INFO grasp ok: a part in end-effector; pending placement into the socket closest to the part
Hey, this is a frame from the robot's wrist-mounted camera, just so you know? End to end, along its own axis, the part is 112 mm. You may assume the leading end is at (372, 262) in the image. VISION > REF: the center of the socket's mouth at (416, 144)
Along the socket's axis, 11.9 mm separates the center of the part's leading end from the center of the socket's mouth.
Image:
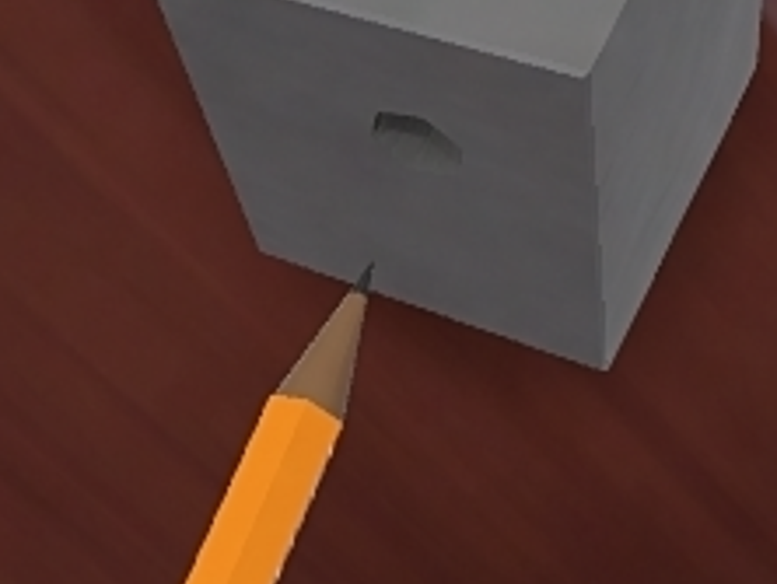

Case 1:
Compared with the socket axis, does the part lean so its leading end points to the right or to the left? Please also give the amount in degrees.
4.3° left

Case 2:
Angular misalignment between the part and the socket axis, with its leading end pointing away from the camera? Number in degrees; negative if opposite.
3.9

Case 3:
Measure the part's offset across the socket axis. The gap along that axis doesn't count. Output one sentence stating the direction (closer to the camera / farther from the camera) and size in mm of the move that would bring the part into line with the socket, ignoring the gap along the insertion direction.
Move it 2.0 mm closer to the camera.

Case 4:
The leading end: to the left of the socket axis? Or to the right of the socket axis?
right

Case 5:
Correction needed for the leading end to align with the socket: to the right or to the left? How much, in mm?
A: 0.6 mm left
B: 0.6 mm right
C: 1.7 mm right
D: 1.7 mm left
D
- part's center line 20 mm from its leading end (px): (292, 444)
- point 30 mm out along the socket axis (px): (270, 409)
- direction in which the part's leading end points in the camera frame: [0.41, -0.85, 0.34]
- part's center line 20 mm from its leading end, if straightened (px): (274, 441)
